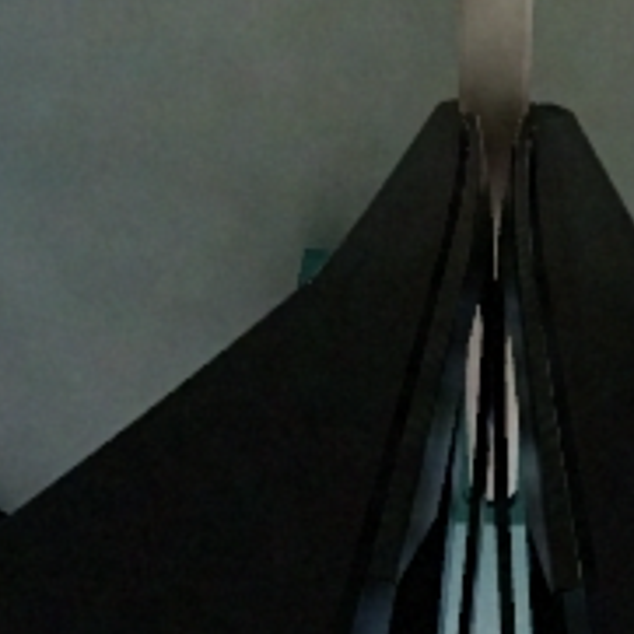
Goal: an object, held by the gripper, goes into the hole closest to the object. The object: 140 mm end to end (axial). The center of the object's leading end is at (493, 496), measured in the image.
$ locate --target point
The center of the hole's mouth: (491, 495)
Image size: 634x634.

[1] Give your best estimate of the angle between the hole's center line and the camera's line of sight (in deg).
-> 29.2°
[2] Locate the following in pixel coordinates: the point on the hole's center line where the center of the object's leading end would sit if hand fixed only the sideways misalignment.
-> (491, 465)
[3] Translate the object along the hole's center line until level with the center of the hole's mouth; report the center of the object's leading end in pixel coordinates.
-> (492, 525)
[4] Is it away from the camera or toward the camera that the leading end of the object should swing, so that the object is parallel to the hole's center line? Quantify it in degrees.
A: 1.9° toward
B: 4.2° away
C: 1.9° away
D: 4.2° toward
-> D
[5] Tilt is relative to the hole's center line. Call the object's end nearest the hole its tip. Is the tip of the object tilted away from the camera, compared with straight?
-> Yes
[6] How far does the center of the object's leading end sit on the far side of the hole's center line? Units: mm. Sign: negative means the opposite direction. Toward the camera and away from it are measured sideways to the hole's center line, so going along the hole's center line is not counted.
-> -5.2
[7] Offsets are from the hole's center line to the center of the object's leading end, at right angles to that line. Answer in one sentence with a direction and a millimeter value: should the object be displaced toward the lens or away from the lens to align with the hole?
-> It should be displaced 5.2 mm away from the lens.
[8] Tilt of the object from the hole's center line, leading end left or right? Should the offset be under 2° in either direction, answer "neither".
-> neither
